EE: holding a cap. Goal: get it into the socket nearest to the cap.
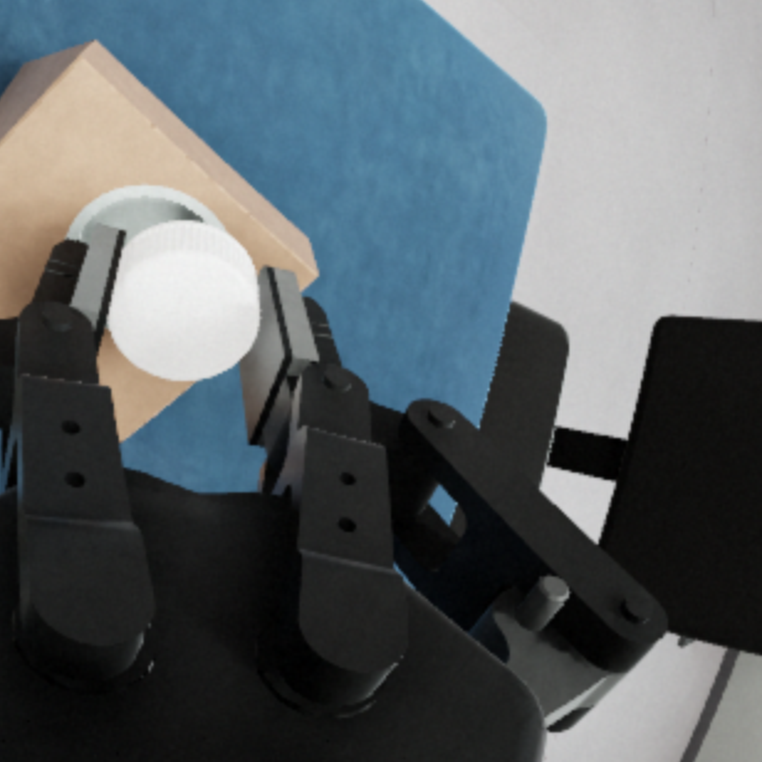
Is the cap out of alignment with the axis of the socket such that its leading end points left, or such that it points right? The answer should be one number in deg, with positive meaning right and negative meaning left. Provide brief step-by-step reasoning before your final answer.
Leading end at (184, 287)
10 mm back along its center line: (183, 309)
If it were straight, that would be at (182, 309)
The difference has a component of 1.2 px right
At about 4.86 px/mm, that's 1.2 / 4.86 = 0.2 mm
Its back end leans asin(0.2 / 10) = 1° that way, so its leading end points left
Answer: -1
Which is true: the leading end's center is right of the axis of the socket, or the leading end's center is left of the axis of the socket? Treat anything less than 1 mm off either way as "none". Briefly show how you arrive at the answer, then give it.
Leading end at (184, 287), socket at (148, 266)
Gap along the axis ≈ 20.4 mm
Pushed straight in, it lands at (187, 248)
Its miss has a component of 36.2 px right
Scale that way ≈ 4.09 px/mm
Offset = 36.2 / 4.09 = 8.9 mm
Answer: right
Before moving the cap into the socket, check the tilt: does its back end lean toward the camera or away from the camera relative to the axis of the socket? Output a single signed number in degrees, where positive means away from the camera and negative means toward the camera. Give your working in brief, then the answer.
If it were straight, the cap would be seen about 28° from end-on
It's seen about 27° from end-on
Its back end leans 28 - 27 = 1° toward the camera, so its leading end points away from the camera
Answer: -1
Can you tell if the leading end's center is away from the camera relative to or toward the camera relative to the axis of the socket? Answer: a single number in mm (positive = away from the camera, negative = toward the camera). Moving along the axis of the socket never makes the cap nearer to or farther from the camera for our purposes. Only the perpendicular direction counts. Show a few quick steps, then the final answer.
Leading end at (184, 287), socket at (148, 266)
Gap along the axis ≈ 20.4 mm
Pushed straight in, it lands at (187, 248)
Its miss has a component of 22.9 px toward the camera
Scale that way ≈ 3.65 px/mm
Offset = 22.9 / 3.65 = 6.3 mm
Answer: -6.3
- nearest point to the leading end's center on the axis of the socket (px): (141, 306)
